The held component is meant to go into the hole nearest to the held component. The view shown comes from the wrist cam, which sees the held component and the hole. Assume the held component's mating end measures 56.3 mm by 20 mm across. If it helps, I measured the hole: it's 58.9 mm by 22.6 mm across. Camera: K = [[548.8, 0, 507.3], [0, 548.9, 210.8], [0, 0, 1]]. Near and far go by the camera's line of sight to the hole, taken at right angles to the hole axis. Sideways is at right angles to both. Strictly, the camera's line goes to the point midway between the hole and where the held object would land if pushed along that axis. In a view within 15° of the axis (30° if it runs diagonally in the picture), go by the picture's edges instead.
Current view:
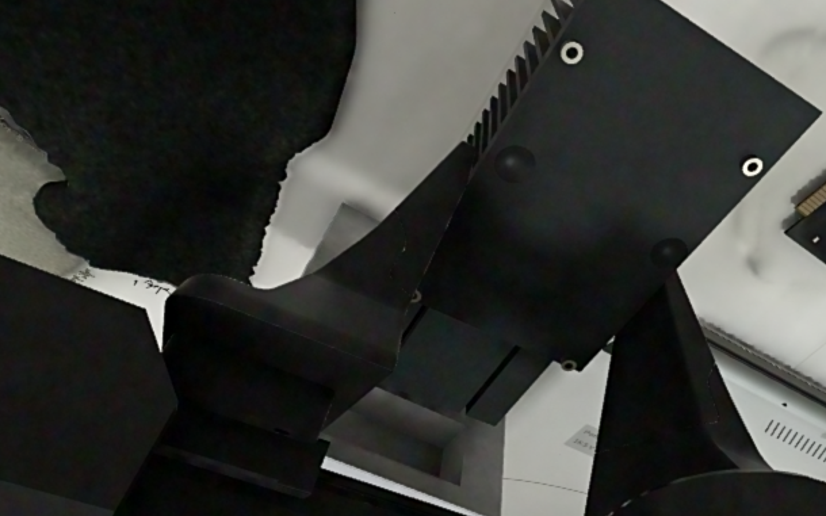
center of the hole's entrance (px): (386, 423)
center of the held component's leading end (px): (424, 375)
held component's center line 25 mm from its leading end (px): (459, 328)
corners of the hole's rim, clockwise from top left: (314, 360), (467, 425), (460, 486), (289, 420)
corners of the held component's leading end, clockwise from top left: (354, 324), (495, 380), (495, 426), (340, 368)
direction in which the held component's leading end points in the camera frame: [-0.51, 0.74, 0.44]
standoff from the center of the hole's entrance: 11 mm
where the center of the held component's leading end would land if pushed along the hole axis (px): (410, 391)
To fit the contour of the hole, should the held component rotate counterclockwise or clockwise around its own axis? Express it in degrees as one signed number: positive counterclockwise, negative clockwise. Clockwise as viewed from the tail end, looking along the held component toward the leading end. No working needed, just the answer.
-1
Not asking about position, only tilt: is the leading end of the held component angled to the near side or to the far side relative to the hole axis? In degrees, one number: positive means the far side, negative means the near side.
-2
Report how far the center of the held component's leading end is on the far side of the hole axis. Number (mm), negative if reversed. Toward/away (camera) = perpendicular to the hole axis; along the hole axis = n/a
+16
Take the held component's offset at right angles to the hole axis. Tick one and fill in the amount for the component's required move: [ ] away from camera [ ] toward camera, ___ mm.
Toward camera, 16 mm
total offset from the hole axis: 16 mm
